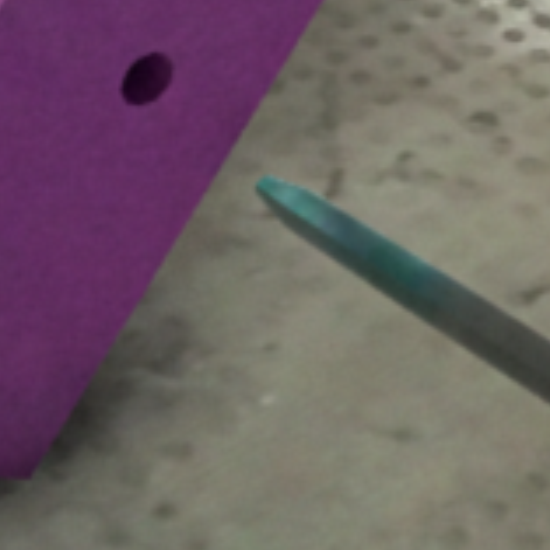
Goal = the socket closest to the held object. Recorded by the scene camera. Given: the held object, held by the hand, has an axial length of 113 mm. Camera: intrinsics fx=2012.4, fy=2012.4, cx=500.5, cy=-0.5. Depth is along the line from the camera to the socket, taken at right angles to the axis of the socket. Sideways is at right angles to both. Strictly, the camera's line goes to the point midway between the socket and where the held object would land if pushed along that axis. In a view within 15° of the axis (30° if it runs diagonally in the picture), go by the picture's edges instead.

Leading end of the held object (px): (263, 186)
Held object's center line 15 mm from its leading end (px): (394, 270)
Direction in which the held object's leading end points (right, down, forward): [-0.73, -0.37, 0.57]
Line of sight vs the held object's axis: 52°
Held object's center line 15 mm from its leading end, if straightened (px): (374, 294)
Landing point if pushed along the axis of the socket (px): (193, 117)
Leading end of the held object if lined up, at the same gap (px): (218, 149)
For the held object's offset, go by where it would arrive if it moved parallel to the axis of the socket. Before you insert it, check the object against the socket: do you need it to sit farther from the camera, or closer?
Closer
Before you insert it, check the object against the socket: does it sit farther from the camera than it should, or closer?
Farther
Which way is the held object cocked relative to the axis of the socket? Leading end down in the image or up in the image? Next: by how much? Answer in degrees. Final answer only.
Down, 9°
